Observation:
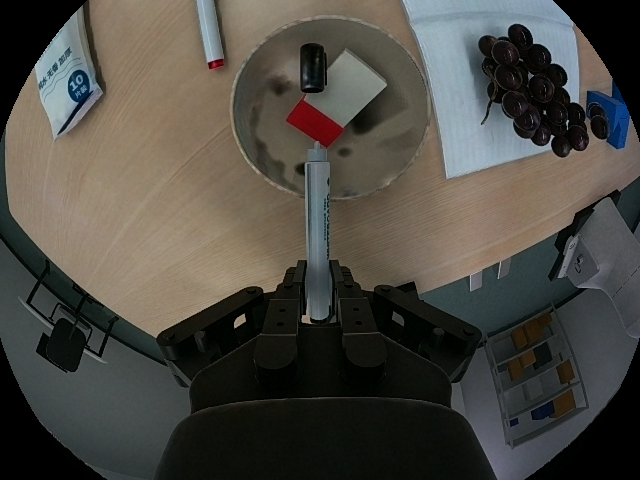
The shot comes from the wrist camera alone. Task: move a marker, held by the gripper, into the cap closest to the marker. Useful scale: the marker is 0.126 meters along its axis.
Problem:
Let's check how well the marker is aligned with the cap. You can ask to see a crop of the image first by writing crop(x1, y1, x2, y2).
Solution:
crop(240, 70, 390, 220)
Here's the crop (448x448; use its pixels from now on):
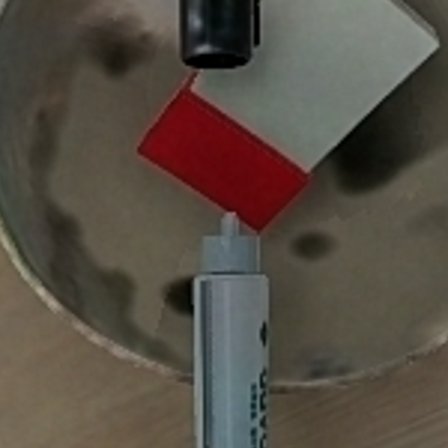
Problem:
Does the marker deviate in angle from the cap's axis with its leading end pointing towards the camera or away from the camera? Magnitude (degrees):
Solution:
4° away
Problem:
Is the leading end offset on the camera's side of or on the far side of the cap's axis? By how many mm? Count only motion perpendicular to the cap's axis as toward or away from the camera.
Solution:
Hard to tell from this view: probably between 4.0 mm to the camera's side and 7.0 mm to the far side. A closer look or another angle would help.
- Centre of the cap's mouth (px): (216, 61)
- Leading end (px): (230, 212)
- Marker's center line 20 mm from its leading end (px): (230, 309)
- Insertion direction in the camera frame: [-0.01, -0.93, -0.37]
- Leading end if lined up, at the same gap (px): (218, 213)
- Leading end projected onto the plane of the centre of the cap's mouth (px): (227, 59)
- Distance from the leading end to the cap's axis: 2.7 mm
